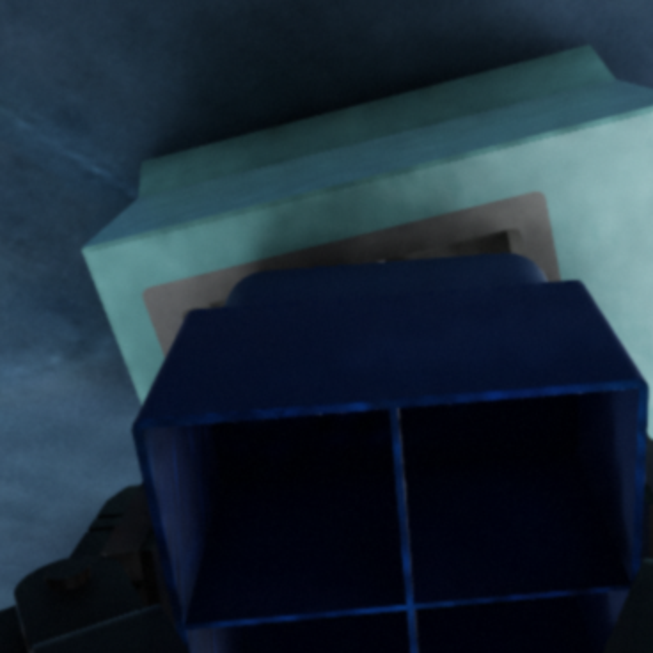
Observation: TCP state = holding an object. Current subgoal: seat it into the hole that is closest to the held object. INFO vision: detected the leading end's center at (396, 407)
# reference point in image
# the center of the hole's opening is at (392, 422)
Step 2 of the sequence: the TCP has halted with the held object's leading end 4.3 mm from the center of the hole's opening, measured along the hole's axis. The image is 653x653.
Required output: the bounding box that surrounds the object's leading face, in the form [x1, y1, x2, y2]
[218, 248, 550, 548]

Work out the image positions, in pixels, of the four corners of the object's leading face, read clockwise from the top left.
(218, 273), (548, 248), (550, 522), (263, 548)

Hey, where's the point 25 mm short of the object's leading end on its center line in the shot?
(401, 474)

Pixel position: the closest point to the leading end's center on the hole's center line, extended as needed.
(393, 431)

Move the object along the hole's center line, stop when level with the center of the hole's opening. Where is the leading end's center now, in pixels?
(396, 398)

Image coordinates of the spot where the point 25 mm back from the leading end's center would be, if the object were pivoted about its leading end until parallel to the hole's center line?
(403, 467)

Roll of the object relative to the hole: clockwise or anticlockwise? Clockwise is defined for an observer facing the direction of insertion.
clockwise

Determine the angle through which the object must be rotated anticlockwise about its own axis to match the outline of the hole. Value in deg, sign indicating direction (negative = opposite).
+10

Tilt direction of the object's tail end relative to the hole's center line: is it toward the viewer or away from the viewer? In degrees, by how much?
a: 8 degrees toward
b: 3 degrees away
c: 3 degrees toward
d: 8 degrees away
b

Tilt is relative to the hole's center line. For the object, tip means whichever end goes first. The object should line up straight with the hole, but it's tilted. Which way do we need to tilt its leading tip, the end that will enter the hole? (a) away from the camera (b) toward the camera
a

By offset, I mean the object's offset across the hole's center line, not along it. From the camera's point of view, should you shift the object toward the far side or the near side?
The far side

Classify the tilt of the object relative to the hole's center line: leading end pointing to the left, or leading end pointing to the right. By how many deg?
1 degree right
